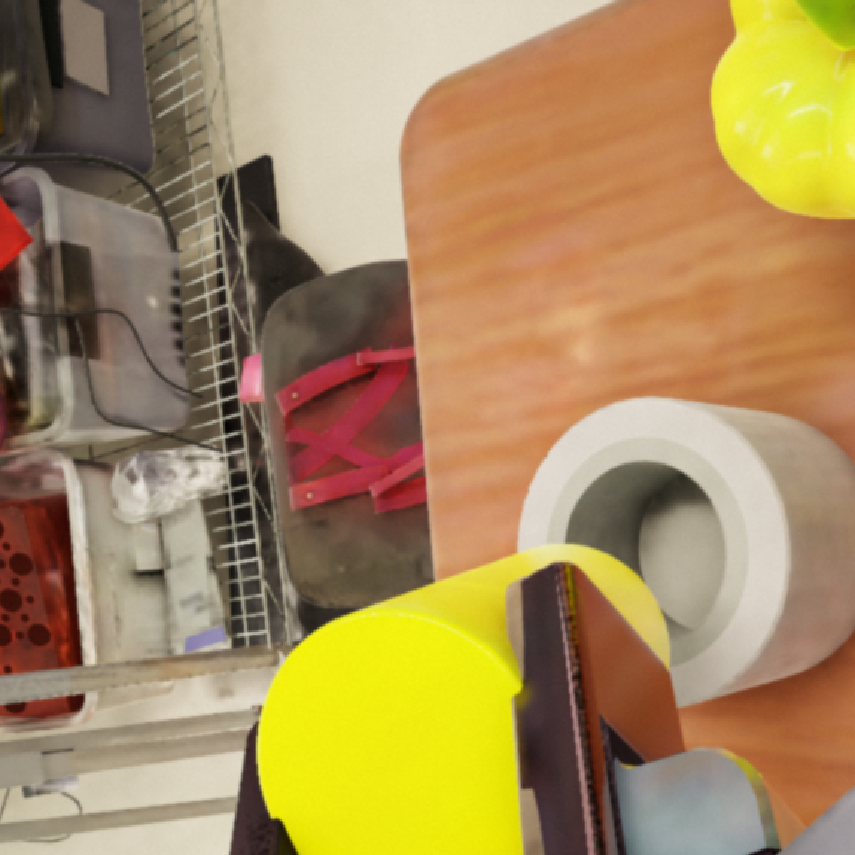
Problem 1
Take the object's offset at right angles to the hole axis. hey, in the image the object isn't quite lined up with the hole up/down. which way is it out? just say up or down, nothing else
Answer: down
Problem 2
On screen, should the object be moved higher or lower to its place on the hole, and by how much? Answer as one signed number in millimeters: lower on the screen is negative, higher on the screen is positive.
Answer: +12.7 mm
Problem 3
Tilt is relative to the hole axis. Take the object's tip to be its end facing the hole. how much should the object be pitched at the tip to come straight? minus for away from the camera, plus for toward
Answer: +18°
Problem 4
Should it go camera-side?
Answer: No.
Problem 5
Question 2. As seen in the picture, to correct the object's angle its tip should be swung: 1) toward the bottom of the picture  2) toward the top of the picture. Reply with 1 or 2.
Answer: 1
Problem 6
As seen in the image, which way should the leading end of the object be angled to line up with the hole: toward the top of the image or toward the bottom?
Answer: bottom
